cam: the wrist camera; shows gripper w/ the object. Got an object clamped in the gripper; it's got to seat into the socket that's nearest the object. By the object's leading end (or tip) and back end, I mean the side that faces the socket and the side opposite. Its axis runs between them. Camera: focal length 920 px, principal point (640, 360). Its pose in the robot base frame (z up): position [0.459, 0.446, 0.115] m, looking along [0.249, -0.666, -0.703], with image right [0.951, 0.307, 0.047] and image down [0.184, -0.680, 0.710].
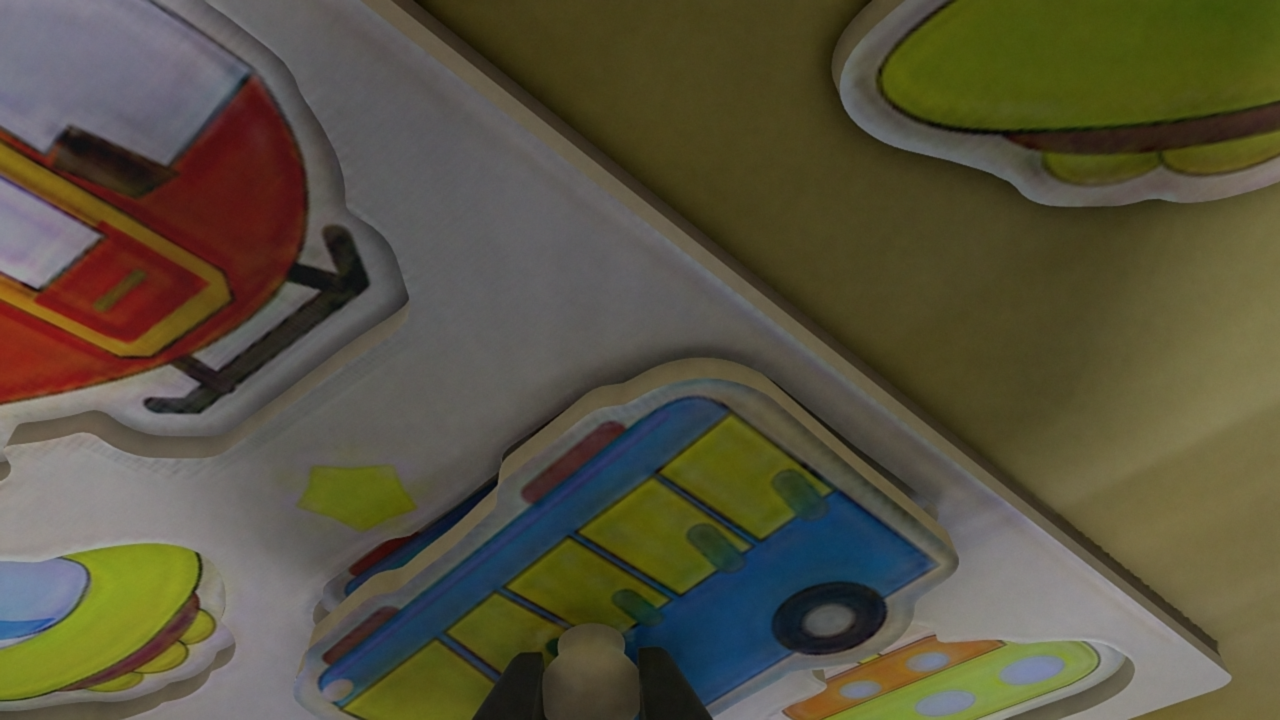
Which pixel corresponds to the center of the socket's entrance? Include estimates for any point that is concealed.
(595, 586)

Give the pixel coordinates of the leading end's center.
(595, 627)

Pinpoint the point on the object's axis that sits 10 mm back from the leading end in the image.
(596, 700)

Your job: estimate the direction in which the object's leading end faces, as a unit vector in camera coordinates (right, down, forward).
[-0.05, -0.59, 0.81]

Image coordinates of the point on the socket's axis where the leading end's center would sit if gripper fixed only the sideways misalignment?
(595, 638)

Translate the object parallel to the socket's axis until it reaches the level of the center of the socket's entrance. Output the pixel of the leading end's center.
(594, 575)

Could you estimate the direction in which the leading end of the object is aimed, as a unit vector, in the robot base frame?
[0.05, -0.15, -0.99]

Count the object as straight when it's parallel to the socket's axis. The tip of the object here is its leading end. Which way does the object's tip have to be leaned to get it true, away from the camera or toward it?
Toward

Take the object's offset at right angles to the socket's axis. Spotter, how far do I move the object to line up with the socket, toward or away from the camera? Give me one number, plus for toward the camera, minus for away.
-3 mm

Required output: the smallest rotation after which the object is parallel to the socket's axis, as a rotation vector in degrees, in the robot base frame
[9, 3, 0]

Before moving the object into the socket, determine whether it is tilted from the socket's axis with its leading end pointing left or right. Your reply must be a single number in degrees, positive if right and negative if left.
0

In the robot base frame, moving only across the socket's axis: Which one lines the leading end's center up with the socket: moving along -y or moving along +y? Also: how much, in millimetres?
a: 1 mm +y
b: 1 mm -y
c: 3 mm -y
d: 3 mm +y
c

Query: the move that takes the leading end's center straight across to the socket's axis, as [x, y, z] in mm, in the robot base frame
[0.8, -2.5, 0.0]
